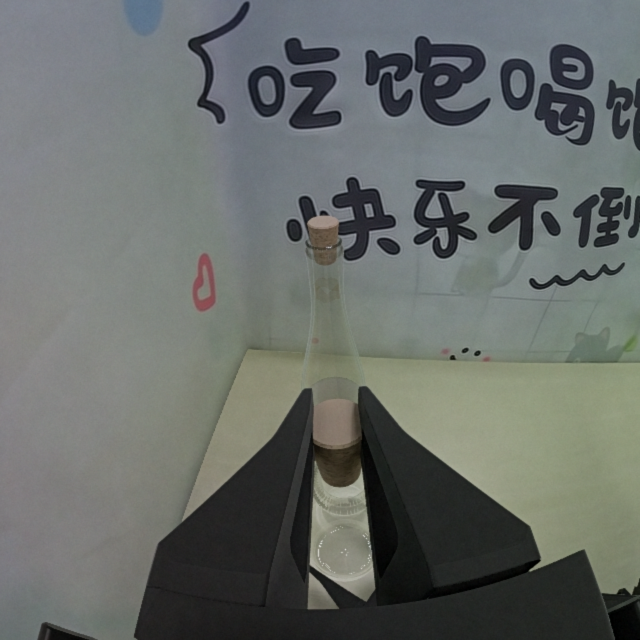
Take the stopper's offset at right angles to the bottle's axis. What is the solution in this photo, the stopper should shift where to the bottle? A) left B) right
B
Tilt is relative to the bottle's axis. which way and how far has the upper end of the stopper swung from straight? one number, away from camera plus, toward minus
+10°
